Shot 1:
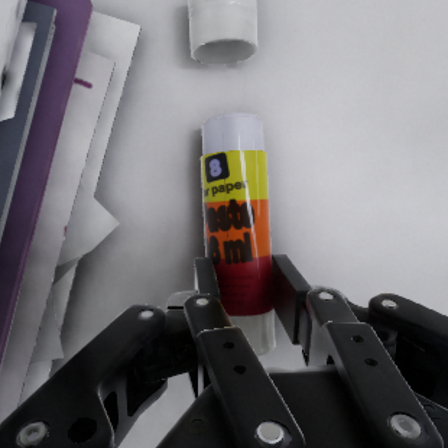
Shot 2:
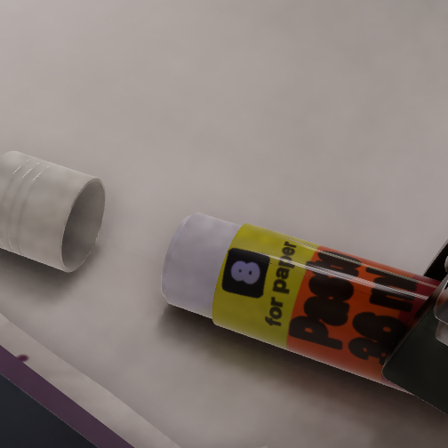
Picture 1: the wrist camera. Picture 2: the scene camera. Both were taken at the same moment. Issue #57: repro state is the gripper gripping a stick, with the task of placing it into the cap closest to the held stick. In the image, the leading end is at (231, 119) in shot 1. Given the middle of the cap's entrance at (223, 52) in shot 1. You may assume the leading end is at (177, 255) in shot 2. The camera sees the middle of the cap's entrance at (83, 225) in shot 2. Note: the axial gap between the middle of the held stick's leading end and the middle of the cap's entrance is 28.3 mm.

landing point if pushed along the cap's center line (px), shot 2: (87, 225)
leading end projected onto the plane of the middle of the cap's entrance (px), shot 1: (229, 54)

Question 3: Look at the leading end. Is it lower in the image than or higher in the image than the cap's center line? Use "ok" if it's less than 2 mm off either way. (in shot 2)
ok

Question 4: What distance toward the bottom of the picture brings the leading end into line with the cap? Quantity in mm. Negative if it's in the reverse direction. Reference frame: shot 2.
0.5

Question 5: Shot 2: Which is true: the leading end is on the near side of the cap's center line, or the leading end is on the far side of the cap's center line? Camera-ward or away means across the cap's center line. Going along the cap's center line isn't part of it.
far side

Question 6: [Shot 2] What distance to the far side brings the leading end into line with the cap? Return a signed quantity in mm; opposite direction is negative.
-3.0
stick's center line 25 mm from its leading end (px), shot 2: (263, 284)
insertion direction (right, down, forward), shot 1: [-0.04, -1.00, -0.03]
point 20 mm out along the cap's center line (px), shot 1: (225, 99)
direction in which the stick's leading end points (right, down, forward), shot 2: [-0.85, -0.26, 0.45]

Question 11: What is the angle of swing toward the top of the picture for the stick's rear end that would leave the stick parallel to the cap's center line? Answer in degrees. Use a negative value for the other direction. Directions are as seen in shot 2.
-1
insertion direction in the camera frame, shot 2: [-0.85, -0.28, 0.45]
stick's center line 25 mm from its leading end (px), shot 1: (234, 175)

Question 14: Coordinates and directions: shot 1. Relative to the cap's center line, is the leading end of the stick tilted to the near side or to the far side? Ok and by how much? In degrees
0°

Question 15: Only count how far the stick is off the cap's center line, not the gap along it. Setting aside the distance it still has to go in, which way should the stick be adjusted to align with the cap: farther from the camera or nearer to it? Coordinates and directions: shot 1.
Nearer

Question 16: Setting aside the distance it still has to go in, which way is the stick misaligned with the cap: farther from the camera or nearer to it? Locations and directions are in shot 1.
Farther
